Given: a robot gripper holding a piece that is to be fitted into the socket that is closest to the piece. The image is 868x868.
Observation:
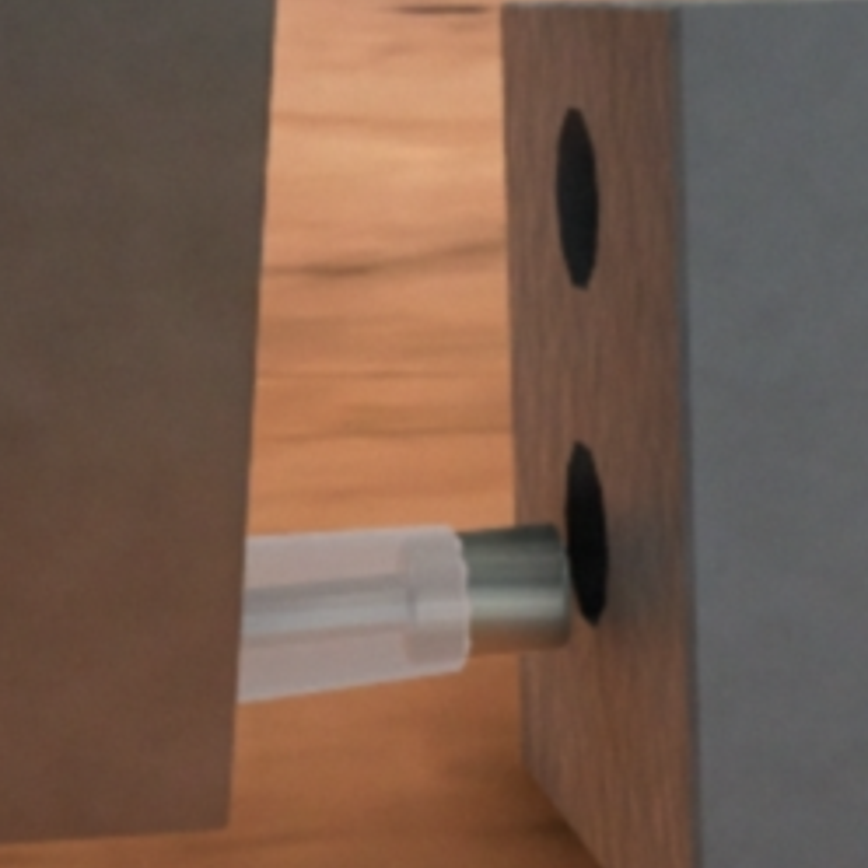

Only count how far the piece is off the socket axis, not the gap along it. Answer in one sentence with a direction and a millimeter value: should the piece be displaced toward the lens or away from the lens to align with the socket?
It should be displaced 3 mm away from the lens.
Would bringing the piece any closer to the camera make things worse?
Yes
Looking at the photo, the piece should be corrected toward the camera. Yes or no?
No
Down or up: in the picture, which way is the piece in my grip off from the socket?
down
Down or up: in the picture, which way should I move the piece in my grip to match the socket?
up
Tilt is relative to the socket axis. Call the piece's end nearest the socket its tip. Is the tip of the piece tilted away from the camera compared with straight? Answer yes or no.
no
